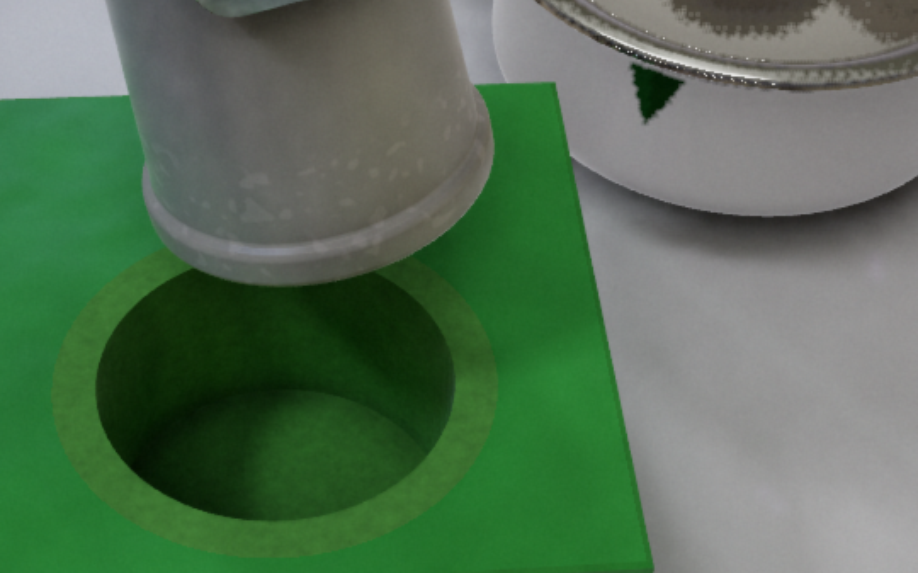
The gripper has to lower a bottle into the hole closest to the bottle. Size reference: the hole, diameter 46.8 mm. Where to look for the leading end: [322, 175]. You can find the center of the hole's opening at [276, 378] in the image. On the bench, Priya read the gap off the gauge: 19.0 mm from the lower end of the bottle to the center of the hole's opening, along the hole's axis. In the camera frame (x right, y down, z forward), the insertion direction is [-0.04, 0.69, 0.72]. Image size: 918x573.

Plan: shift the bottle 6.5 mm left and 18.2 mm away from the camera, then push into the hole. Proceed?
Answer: Not yet. That move goes the wrong way. Tilt the bottle's top 11 deg right and 6 deg toward the camera, pivoting on its leading end. Move the bottle 6.5 mm left and 18.2 mm toward the camera. Then push it straight in.
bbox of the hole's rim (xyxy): [95, 251, 455, 521]
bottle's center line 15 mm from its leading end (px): [298, 82]
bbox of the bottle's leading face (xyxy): [150, 74, 494, 291]
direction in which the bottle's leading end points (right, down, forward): [0.15, 0.75, 0.64]
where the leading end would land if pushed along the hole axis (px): [322, 277]
